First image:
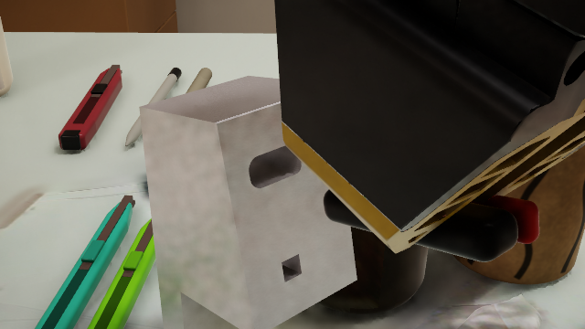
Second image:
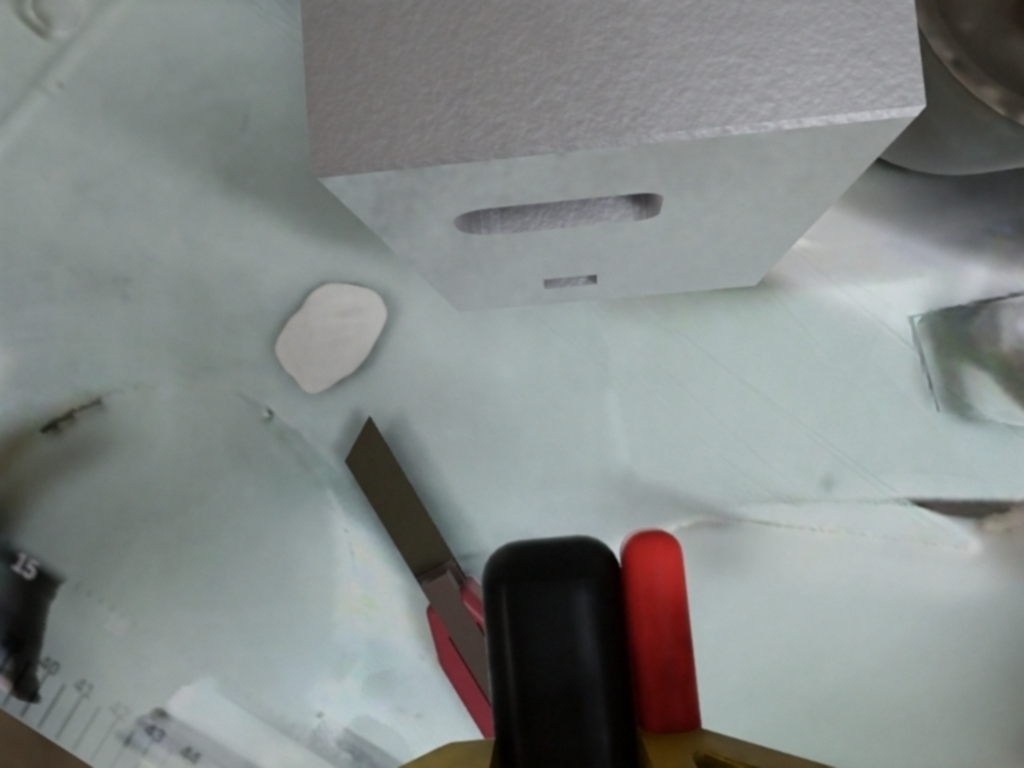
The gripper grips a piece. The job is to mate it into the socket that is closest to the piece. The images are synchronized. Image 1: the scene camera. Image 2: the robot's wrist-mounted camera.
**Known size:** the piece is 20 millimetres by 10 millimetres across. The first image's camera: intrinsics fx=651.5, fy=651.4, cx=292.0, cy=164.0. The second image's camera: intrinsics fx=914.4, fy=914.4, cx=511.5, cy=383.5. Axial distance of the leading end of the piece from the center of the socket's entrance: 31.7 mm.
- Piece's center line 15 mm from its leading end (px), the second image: (595, 688)
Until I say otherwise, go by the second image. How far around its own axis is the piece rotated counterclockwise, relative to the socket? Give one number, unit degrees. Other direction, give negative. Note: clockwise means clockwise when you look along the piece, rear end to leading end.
-2
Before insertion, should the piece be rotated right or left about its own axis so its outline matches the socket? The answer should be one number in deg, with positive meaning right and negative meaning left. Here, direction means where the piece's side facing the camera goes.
-2
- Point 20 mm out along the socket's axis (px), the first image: (316, 177)
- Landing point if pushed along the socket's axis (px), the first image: (276, 175)
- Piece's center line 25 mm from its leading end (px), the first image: (413, 210)
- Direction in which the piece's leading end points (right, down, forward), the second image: [-0.09, -0.99, 0.12]
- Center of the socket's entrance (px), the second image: (557, 215)
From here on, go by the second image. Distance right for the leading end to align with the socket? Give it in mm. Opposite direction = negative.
0.2
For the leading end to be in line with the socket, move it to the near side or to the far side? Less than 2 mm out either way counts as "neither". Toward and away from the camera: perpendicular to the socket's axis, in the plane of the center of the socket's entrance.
Near side
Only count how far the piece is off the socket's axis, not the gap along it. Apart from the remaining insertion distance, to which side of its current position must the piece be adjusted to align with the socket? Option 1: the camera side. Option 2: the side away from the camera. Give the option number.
1
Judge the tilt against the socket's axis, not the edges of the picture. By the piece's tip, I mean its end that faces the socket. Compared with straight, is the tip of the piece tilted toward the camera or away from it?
The tip is tilted 2° away from the camera.
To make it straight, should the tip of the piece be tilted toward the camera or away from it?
The tip should be tilted 2° toward the camera.
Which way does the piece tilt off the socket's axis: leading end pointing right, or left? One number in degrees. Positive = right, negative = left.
-1
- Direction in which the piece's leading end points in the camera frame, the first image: [-0.64, -0.12, 0.76]
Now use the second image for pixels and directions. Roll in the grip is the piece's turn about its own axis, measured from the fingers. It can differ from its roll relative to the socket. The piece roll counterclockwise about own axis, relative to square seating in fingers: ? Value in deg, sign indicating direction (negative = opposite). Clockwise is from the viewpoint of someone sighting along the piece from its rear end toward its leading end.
2
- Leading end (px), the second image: (580, 534)
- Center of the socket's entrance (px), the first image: (275, 165)
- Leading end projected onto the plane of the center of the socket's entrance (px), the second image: (555, 223)
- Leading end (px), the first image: (344, 195)
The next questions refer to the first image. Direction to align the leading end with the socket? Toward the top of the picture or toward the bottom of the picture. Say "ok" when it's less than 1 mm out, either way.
Up
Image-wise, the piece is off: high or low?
Low
